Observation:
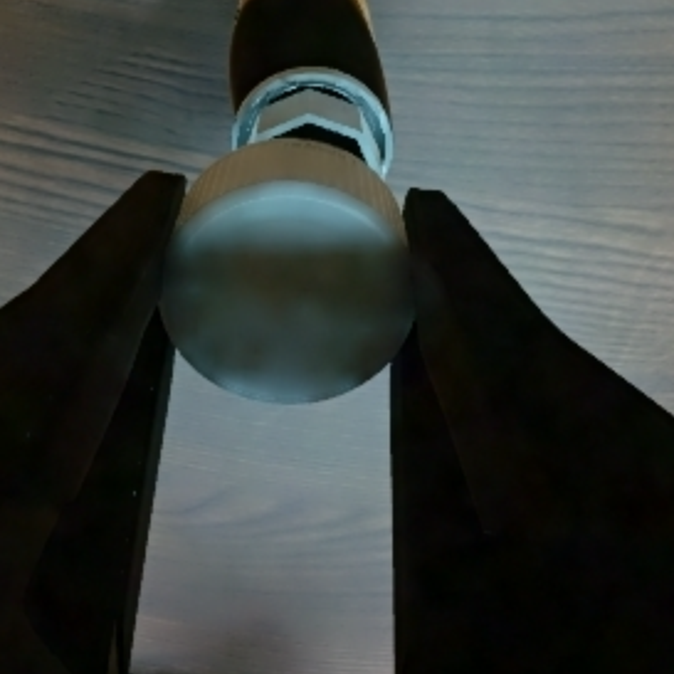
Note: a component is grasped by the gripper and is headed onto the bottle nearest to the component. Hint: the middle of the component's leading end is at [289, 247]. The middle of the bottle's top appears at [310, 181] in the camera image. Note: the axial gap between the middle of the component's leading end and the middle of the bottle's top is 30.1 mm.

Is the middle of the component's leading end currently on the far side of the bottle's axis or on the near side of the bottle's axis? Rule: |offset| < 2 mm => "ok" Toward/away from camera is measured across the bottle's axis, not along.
near side
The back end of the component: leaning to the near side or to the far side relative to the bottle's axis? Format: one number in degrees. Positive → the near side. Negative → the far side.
7
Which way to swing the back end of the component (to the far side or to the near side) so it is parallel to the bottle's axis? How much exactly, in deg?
7° to the far side
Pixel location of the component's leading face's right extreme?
[405, 249]
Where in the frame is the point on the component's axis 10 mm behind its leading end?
[287, 282]
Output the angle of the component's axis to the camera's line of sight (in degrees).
25
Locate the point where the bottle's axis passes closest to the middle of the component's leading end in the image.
[308, 281]
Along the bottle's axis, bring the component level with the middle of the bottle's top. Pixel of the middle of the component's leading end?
[296, 152]
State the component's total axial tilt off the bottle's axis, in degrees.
7
